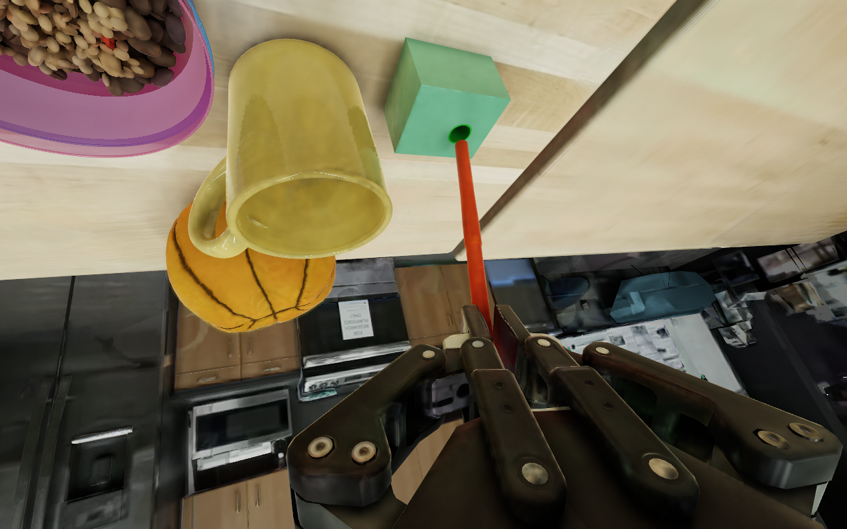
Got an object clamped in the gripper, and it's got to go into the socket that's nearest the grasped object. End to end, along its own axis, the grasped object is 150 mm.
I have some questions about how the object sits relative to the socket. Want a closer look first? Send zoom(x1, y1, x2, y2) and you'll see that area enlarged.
zoom(410, 90, 510, 190)
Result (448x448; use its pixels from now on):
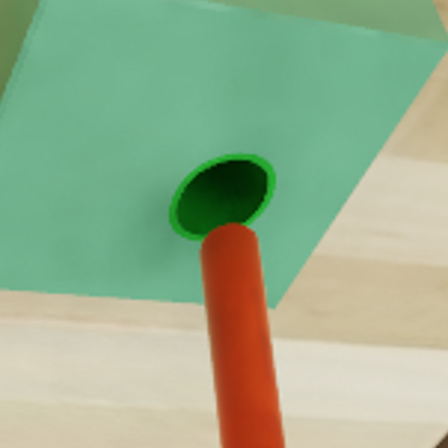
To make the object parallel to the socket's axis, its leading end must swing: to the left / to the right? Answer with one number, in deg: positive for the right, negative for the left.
-9
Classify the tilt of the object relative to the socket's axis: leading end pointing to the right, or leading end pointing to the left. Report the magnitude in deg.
9° right
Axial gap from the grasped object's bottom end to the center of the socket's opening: 9.7 mm
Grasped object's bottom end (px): (228, 249)
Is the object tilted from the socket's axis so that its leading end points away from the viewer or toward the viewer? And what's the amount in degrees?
11° away
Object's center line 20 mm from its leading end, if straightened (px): (266, 352)
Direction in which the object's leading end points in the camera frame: [-0.03, -0.87, 0.50]
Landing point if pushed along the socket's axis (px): (211, 202)
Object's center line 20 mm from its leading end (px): (240, 343)
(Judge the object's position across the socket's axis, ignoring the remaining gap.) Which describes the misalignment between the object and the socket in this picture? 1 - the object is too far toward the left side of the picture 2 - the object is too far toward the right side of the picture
1
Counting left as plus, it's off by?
1.7 mm
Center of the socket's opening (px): (222, 198)
